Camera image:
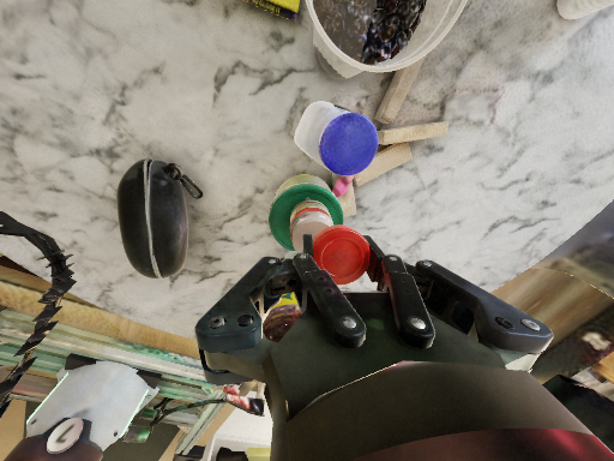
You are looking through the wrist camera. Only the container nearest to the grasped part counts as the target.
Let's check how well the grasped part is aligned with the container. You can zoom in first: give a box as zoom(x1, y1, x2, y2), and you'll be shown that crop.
zoom(260, 190, 380, 310)
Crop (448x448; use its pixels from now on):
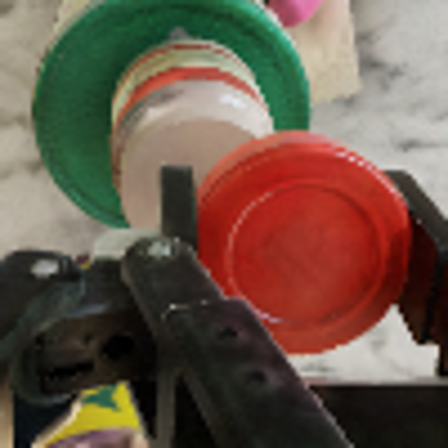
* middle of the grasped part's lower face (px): (290, 232)
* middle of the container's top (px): (200, 191)
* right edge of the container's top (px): (279, 170)
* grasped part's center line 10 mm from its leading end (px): (298, 249)
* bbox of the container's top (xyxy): [119, 117, 280, 257]
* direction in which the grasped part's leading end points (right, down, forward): [-0.03, -0.24, 0.97]
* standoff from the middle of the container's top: 28.8 mm
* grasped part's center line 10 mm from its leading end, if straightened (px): (299, 260)
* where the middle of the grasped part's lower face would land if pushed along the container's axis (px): (267, 168)
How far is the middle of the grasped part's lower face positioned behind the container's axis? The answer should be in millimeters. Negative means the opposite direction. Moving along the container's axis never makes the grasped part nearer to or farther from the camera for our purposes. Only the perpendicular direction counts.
-1.6
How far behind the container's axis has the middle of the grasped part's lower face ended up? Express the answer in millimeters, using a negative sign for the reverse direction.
-1.6
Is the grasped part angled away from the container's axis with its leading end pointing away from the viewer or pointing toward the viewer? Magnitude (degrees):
away, 13°
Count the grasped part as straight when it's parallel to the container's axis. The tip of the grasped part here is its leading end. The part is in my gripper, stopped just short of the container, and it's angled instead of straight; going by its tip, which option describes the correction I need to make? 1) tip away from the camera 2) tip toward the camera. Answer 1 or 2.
2
